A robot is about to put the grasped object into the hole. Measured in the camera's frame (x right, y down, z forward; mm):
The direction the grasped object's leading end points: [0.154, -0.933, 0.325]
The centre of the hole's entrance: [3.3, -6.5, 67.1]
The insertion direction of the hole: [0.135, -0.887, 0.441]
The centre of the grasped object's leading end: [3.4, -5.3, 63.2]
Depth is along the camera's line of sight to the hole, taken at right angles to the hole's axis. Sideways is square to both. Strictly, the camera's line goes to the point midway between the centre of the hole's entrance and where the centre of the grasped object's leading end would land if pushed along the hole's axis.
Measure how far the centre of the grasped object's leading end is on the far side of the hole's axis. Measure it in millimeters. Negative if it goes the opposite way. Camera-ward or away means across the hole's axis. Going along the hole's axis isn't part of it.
-3
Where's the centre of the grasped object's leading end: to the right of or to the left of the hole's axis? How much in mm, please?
0 mm
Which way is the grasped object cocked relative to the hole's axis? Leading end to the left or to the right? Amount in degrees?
right, 1 deg
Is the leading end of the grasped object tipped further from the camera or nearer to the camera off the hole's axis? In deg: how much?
nearer, 7 deg
